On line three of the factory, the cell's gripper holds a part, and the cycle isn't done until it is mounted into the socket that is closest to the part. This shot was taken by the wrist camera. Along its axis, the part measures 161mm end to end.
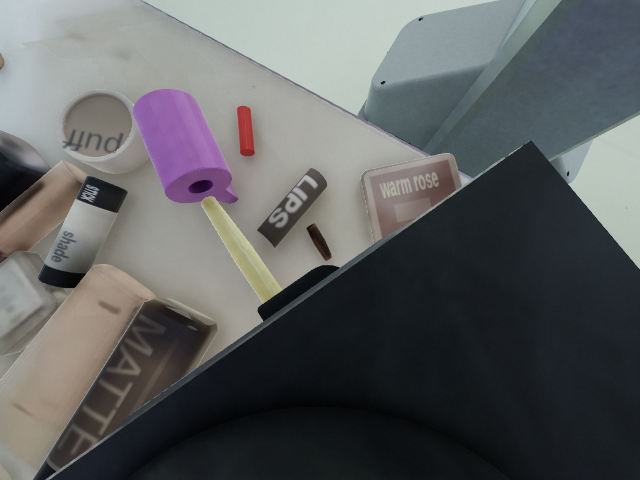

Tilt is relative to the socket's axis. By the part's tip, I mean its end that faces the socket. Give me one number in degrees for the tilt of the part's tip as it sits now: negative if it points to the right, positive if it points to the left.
+10°
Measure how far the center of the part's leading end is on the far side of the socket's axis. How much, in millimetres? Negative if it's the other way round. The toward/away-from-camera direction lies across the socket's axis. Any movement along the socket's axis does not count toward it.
-3.2
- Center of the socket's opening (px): [201, 186]
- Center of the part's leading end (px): [206, 199]
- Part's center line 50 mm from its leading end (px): [266, 284]
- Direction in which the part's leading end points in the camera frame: [-0.59, -0.80, 0.09]
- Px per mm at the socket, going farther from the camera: 1.0
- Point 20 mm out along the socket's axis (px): [216, 222]
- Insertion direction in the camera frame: [-0.44, -0.89, 0.14]
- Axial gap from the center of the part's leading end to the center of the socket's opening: 8.9 mm
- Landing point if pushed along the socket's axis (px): [199, 183]
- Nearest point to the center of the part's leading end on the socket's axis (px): [207, 202]
